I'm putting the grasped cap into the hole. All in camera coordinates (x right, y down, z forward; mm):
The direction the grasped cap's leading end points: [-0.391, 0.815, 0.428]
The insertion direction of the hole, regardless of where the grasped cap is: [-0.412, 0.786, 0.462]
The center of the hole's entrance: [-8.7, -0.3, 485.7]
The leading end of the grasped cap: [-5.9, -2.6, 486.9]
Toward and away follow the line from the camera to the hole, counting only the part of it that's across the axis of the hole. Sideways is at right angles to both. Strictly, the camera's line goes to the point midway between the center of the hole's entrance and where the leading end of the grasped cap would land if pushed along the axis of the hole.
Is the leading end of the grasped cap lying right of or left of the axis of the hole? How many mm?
Right, 1.5 mm

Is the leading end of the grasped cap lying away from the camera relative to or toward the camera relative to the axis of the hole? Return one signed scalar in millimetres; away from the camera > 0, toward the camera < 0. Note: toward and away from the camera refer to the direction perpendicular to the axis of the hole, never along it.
2.6

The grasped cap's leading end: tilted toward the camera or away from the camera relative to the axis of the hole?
Toward

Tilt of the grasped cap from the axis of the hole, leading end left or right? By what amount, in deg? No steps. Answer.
Right, 1.8°
